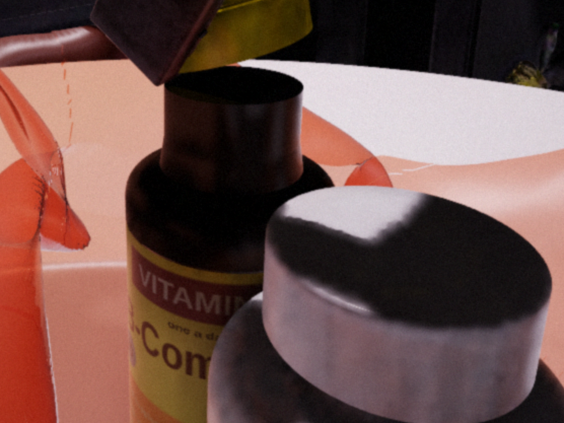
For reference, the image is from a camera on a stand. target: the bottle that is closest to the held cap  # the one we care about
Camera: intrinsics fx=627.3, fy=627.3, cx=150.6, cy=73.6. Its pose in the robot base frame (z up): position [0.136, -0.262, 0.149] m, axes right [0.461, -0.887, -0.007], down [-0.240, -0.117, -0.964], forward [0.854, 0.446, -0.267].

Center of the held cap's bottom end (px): [222, 44]
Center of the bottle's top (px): [232, 83]
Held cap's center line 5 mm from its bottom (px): [217, 22]
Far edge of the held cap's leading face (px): [224, 27]
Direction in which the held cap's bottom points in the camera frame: [0.25, 0.94, 0.23]
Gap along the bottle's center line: 8.9 mm
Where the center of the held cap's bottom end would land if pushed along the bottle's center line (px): [222, 82]
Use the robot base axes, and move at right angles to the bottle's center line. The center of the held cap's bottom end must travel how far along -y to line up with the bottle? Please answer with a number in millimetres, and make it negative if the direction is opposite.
+2.4
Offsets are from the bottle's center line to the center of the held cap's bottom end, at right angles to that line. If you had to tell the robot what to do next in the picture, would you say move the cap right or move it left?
I'd say move it right.
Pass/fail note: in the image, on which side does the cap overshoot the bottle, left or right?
Left
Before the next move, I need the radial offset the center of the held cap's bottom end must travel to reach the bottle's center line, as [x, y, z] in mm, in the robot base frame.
[0.3, -2.4, 0.0]
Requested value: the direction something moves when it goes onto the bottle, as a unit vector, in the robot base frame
[0.00, 0.00, -1.00]
